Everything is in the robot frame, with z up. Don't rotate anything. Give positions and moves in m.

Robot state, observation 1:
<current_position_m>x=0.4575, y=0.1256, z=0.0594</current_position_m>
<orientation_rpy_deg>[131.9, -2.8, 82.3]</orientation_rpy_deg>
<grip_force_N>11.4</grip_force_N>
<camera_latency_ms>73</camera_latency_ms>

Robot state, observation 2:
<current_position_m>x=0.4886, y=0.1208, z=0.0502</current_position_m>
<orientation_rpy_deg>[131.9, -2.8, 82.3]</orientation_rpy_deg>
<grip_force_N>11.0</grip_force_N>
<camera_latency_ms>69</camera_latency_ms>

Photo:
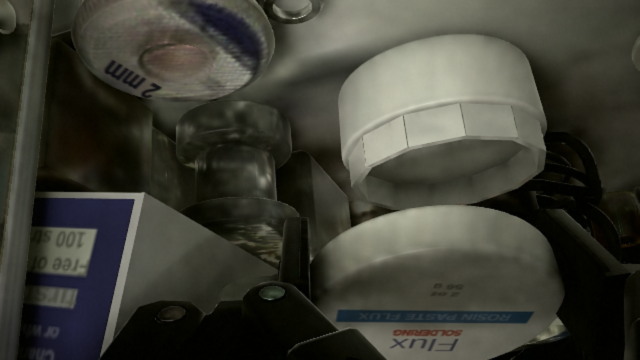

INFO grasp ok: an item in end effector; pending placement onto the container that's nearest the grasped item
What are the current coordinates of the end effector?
x=0.4886, y=0.1208, z=0.0502
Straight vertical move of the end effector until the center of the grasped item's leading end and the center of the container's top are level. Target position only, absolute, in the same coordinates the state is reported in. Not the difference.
x=0.4886, y=0.1208, z=0.0191
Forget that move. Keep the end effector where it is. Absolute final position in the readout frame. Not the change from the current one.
x=0.4886, y=0.1208, z=0.0502
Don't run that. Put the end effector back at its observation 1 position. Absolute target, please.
x=0.4575, y=0.1256, z=0.0594
